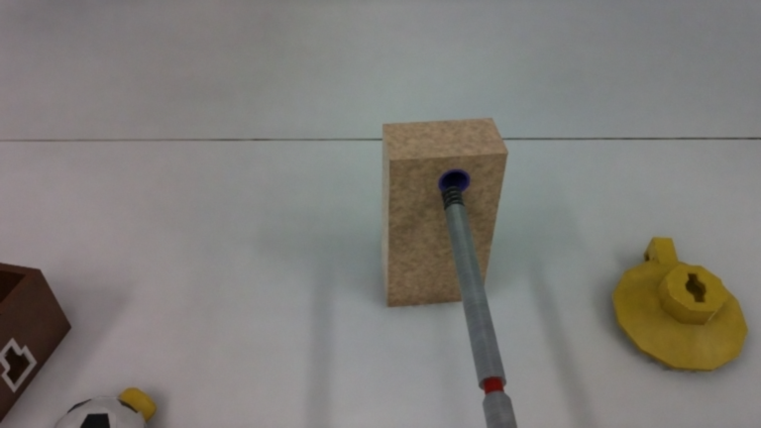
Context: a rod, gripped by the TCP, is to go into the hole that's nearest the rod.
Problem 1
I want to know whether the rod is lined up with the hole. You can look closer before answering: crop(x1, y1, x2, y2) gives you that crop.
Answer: crop(400, 150, 500, 250)
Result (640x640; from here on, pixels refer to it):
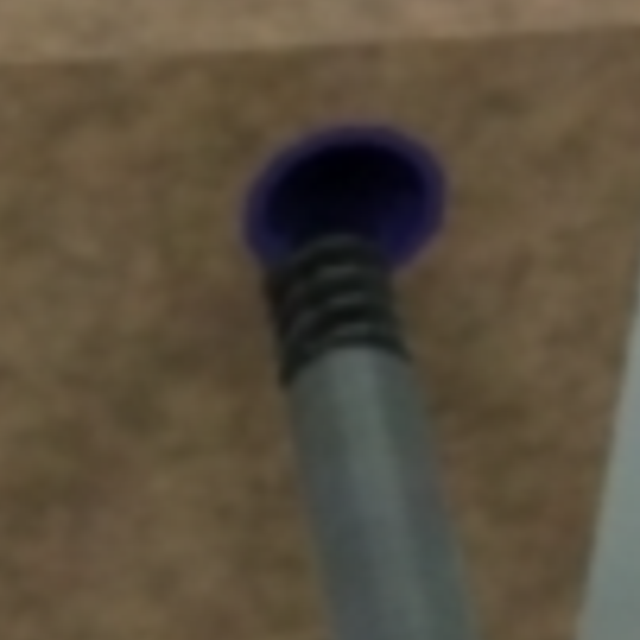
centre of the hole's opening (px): [344, 209]
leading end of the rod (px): [321, 256]
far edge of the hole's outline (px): [364, 270]
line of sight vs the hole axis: 40°
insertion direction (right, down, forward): [-0.11, -0.65, 0.75]
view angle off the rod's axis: 40°
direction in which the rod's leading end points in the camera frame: [-0.05, -0.66, 0.75]
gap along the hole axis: 4.7 mm
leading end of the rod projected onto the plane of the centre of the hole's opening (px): [310, 219]
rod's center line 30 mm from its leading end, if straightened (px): [402, 511]
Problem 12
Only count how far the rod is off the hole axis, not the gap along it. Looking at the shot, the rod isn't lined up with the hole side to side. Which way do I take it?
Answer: Right
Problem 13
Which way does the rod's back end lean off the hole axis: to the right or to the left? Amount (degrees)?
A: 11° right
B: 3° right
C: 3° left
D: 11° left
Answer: C
